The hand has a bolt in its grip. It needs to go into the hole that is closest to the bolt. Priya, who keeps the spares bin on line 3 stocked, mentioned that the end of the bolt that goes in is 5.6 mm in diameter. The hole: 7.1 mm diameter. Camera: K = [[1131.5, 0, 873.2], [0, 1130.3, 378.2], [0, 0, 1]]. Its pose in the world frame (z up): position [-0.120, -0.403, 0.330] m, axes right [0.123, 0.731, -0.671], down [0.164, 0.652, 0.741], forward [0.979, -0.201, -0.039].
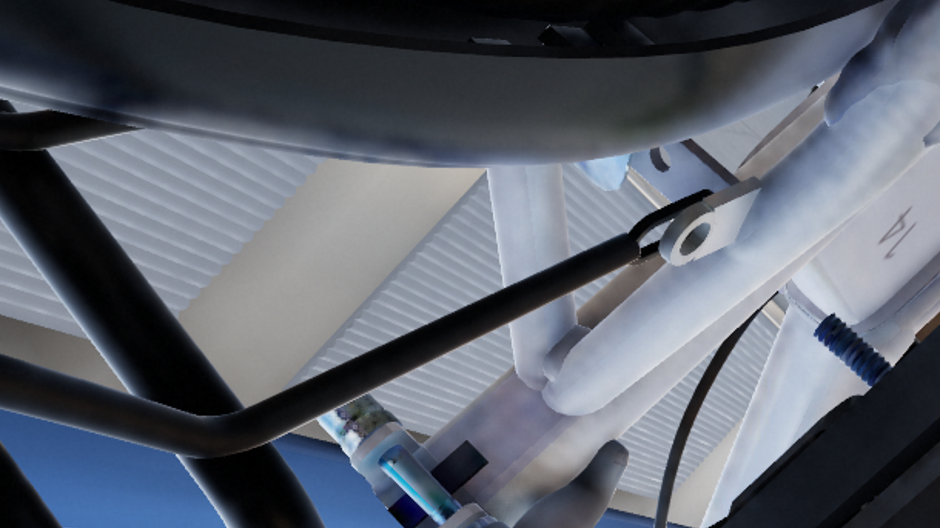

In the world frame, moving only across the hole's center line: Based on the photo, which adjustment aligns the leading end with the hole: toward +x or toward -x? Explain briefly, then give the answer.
Move toward the bottom of the picture ≈ 4.3 mm, along [0.03, -0.02, 1.00]
Move further from the camera ≈ -6.7 mm, along [1.00, 0.00, -0.03]
x: 4.3 × 0.03 + -6.7 × 1.0 = -6.6 mm
Answer: -x
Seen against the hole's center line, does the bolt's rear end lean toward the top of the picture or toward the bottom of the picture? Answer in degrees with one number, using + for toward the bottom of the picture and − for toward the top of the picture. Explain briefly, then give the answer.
Leading end at [824, 325]
10 mm back along its center line: [865, 362]
If it were straight, that would be at [865, 362]
The difference has a component of 0.6 px toward the top of the picture
At about 5.76 px/mm, that's 0.6 / 5.76 = 0.1 mm
Its rear end leans asin(0.1 / 10) = 1° that way, so its leading end points toward the bottom of the picture
Answer: -1
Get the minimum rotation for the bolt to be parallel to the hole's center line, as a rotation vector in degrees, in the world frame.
[1, 0, 1]
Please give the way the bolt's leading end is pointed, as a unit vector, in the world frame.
[-0.02, -1.00, -0.01]
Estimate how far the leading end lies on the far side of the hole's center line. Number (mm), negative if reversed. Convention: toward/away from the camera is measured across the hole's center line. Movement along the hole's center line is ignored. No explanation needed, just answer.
+6.7
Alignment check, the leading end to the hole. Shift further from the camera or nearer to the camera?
Nearer
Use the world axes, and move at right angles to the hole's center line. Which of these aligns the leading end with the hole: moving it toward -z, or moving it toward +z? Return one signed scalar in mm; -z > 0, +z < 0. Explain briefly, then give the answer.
Move toward the bottom of the picture ≈ 4.3 mm, along [0.03, -0.02, 1.00]
Move further from the camera ≈ -6.7 mm, along [1.00, 0.00, -0.03]
z: 4.3 × 1.0 + -6.7 × -0.03 = 4.5 mm
Answer: -4.5
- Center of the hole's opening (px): [695, 239]
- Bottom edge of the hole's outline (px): [681, 254]
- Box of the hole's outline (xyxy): [679, 223, 710, 255]
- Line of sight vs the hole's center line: 67 deg
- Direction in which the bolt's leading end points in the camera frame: [-0.73, -0.66, 0.18]
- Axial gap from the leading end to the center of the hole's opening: 25.8 mm
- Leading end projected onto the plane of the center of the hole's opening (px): [722, 231]
